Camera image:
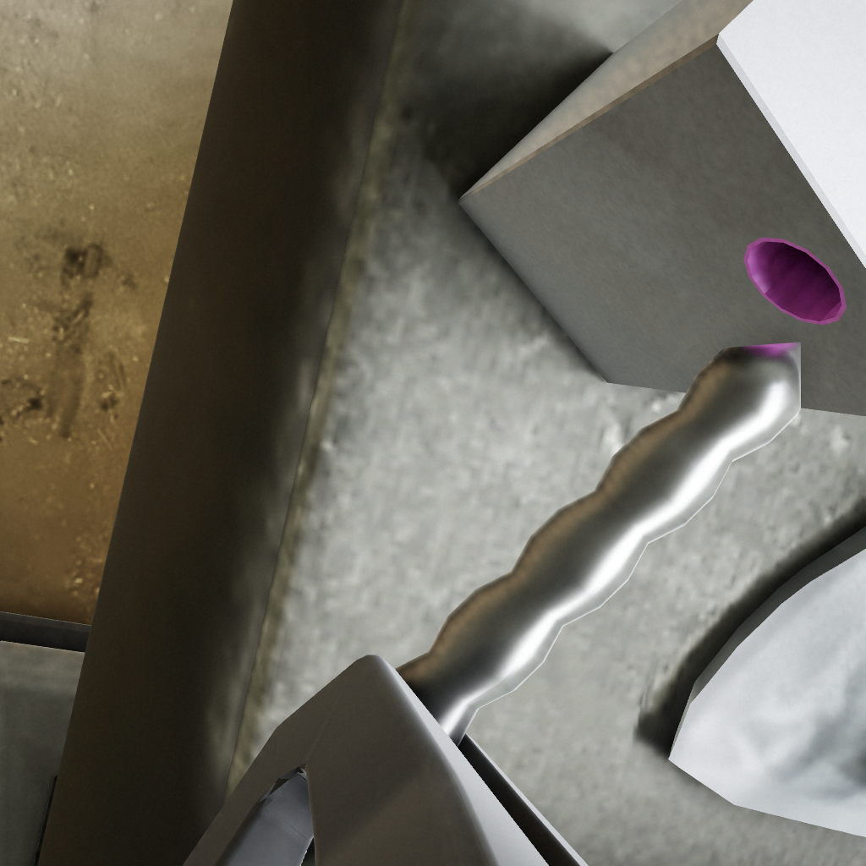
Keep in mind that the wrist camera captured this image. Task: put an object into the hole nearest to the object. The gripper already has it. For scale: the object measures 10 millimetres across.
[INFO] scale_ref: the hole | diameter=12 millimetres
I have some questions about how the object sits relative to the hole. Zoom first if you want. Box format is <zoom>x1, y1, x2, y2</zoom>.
<zoom>426, 220, 866, 660</zoom>
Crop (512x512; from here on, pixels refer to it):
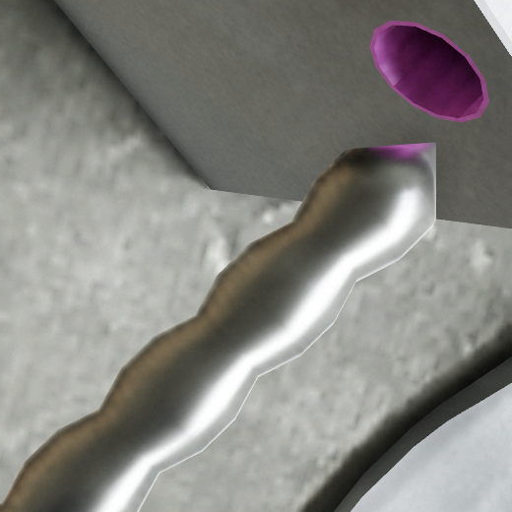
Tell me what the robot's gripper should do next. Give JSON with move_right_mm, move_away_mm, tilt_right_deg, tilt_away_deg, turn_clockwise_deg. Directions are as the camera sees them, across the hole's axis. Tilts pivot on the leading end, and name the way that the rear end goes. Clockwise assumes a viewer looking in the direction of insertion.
{"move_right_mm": -5.0, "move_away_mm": 5.5, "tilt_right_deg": 1, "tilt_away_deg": -4, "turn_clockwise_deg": 0}
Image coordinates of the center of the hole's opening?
(426, 72)
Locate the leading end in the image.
(436, 142)
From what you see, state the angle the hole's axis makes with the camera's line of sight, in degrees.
59°
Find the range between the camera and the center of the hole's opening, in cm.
9.5 cm
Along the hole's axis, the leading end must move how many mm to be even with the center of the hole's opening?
7.9 mm
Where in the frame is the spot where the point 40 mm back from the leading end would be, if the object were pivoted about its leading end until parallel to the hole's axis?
(120, 466)
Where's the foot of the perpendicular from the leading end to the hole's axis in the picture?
(372, 128)
